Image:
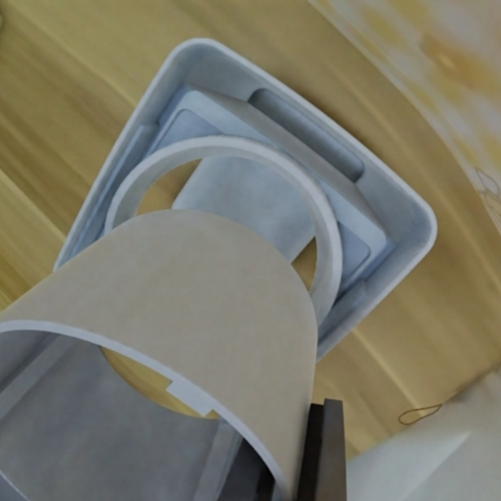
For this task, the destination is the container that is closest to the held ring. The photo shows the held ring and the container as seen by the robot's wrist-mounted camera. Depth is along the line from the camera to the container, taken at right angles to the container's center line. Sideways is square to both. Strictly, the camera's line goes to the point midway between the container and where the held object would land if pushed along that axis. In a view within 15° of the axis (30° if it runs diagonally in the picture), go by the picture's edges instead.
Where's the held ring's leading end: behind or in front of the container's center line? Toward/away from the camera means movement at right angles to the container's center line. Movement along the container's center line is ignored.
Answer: behind

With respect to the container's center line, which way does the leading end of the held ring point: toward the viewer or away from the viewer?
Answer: toward

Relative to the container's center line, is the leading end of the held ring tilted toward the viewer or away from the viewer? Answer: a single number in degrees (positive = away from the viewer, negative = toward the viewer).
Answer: -4

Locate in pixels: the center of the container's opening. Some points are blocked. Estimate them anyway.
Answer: (220, 256)

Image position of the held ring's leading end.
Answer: (189, 332)

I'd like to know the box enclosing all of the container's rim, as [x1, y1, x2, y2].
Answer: [48, 31, 444, 425]

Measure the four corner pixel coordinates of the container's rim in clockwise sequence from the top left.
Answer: (190, 31), (444, 228), (240, 425), (48, 286)

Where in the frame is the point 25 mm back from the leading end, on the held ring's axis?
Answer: (162, 379)

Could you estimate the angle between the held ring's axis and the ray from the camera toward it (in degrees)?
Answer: 38

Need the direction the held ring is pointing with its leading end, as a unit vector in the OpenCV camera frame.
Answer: [0.27, -0.49, 0.82]

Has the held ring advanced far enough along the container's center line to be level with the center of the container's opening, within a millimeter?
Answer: no

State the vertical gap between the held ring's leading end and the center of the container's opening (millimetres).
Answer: 15.3

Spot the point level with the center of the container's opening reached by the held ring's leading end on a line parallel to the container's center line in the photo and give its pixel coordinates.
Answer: (201, 311)

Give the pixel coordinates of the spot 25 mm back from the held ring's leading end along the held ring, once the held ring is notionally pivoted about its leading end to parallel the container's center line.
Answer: (164, 376)
